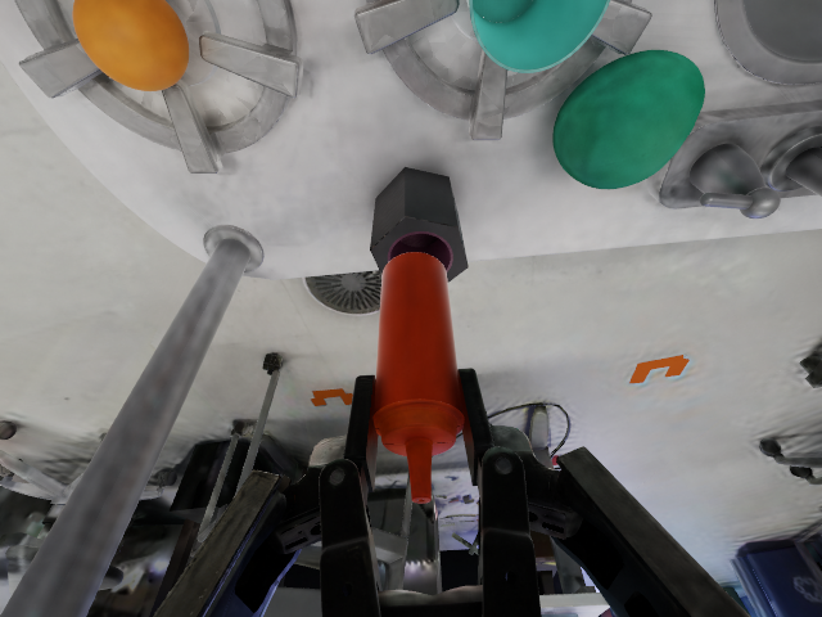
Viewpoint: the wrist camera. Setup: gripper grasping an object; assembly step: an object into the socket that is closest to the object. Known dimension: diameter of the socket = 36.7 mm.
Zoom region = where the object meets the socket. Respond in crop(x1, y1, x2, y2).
crop(150, 227, 540, 617)
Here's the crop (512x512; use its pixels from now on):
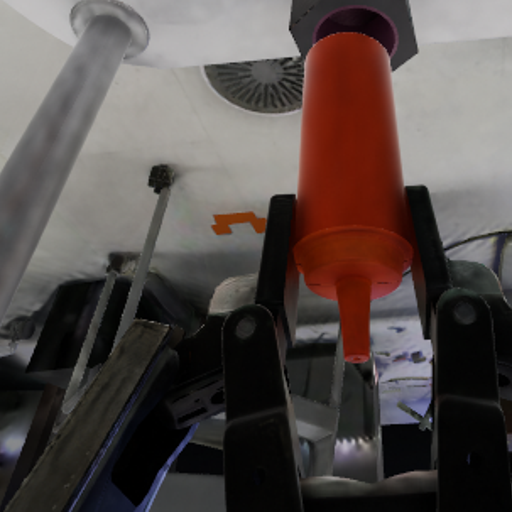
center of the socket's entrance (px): (355, 41)
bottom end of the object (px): (347, 65)
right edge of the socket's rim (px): (395, 40)
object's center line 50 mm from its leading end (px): (350, 162)
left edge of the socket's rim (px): (315, 43)
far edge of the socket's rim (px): (356, 71)
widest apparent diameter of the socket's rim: 79 px
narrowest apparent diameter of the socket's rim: 63 px
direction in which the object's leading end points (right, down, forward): [-0.01, -0.71, 0.70]
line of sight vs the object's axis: 41°
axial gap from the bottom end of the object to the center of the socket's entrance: 28.3 mm
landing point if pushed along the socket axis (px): (346, 24)
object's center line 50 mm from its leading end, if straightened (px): (350, 162)
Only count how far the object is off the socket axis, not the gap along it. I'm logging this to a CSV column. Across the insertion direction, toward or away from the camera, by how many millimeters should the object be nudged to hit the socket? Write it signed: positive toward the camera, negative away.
-9.9
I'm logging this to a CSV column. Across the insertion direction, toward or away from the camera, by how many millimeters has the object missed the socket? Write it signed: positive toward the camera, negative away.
9.9
